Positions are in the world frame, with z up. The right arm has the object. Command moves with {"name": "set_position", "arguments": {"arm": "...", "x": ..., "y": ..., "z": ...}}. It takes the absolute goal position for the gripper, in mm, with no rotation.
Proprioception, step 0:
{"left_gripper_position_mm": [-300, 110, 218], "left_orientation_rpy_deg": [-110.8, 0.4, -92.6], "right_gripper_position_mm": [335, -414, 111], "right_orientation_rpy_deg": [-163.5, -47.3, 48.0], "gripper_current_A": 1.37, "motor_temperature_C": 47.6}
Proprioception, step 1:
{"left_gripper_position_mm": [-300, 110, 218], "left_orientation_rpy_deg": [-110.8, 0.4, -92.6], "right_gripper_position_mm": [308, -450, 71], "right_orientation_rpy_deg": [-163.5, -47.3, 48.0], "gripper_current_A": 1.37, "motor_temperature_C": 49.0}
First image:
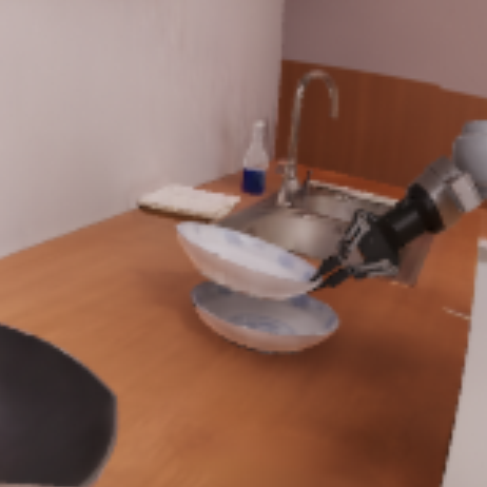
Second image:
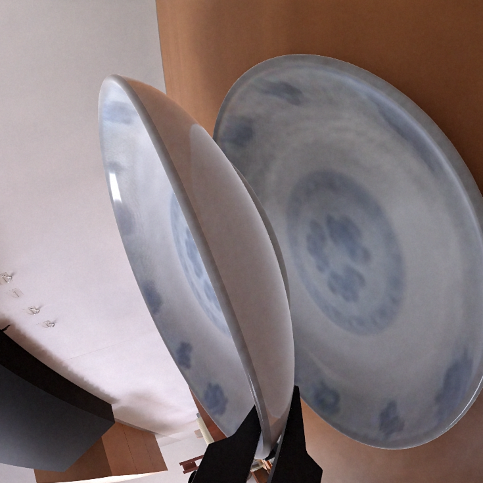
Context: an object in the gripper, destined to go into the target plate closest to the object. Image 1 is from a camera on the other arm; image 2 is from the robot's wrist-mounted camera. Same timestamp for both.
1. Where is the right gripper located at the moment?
[308, -450, 71]
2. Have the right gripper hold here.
{"name": "set_position", "arguments": {"arm": "right", "x": 308, "y": -450, "z": 71}}
